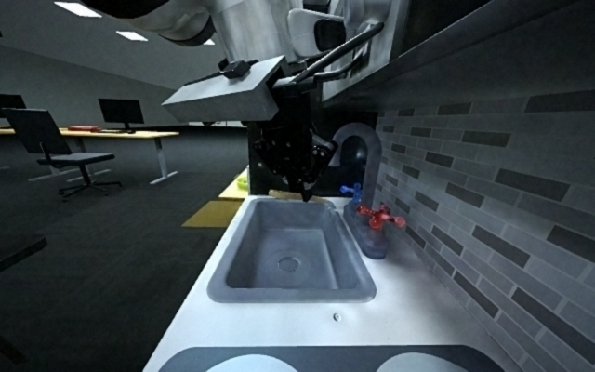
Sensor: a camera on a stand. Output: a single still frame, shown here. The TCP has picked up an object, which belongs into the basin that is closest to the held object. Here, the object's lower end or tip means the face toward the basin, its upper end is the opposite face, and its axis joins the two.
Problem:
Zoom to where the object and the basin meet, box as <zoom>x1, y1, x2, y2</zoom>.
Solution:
<zoom>90, 92, 370, 372</zoom>
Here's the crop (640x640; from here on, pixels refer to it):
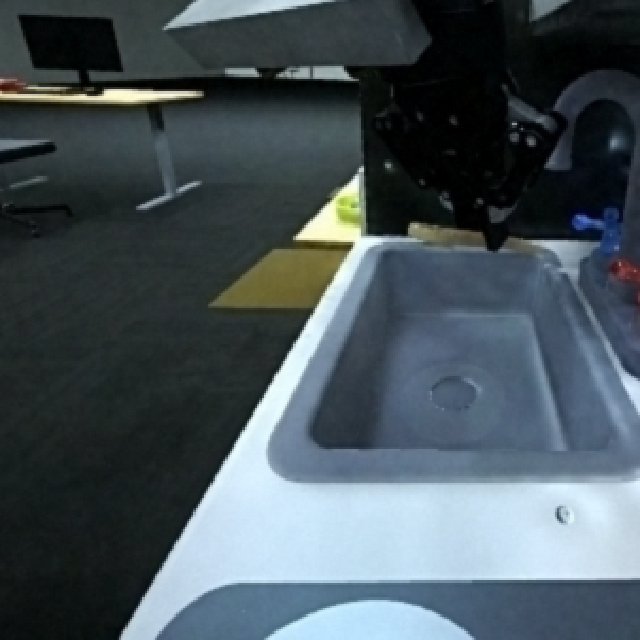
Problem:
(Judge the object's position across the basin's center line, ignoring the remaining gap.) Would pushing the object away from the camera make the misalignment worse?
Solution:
Yes
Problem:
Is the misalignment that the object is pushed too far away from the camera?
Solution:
Yes
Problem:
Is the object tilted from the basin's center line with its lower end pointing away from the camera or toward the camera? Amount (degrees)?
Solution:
18° toward
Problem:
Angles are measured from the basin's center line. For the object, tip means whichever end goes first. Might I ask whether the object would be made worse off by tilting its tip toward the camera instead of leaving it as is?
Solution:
Yes
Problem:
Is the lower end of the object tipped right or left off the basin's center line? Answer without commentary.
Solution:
left
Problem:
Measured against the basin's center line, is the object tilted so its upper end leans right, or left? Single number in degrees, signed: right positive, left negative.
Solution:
11
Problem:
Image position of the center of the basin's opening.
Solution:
(463, 314)
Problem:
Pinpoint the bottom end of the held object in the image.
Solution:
(487, 245)
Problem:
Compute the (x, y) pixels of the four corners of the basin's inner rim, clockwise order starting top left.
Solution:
(381, 247), (541, 250), (628, 451), (294, 450)
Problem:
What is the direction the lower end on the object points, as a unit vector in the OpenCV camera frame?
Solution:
[-0.24, 0.97, 0.04]
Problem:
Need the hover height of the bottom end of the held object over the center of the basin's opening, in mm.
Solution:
46.8
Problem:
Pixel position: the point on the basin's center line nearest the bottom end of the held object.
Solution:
(465, 256)
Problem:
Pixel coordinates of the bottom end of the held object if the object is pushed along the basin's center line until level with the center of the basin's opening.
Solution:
(484, 300)
